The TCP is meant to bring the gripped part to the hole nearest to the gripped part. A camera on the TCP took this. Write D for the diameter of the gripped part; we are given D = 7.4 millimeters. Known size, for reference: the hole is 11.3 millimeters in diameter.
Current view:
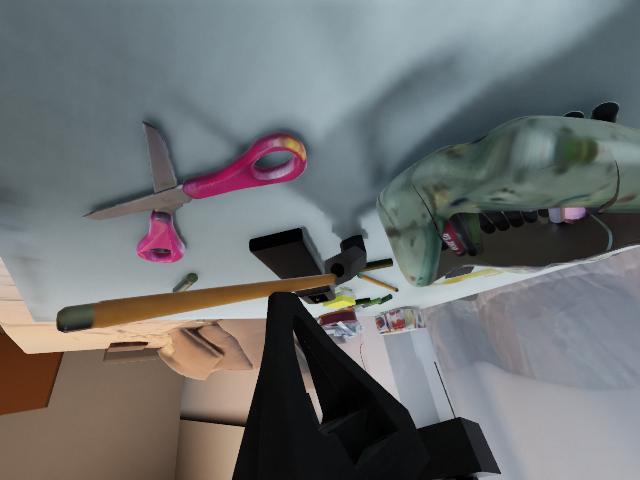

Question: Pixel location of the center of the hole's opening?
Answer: (337, 270)
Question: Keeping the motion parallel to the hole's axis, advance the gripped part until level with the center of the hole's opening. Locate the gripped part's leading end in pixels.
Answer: (339, 274)
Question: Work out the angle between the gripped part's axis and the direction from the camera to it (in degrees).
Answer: 30.8°
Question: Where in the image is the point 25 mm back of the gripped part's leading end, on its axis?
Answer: (313, 281)
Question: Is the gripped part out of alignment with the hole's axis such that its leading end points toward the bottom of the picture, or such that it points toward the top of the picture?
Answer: down
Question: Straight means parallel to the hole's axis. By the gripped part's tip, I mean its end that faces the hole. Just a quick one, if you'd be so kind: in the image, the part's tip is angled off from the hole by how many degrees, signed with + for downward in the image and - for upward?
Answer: +10.5°
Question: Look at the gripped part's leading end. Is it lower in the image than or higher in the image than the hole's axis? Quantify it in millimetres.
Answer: lower, 3.3 mm
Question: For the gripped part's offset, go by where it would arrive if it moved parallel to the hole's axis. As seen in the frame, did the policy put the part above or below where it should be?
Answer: Below
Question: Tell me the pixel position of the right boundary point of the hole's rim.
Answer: (344, 271)
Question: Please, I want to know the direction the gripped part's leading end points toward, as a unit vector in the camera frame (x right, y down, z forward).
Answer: [0.55, 0.06, 0.83]
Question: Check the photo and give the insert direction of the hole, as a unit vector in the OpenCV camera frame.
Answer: [0.44, -0.14, 0.89]
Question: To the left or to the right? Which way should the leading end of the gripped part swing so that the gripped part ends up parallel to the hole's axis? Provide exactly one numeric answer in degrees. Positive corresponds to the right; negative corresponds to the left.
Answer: -7.8
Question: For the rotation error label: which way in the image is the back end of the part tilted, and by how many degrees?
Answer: Left, 7.8°
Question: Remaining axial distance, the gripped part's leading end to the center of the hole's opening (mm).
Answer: 10.6 mm
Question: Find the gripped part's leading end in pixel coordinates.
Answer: (333, 278)
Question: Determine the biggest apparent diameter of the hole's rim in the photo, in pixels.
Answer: 15 px
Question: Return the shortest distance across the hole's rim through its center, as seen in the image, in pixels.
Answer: 13 px
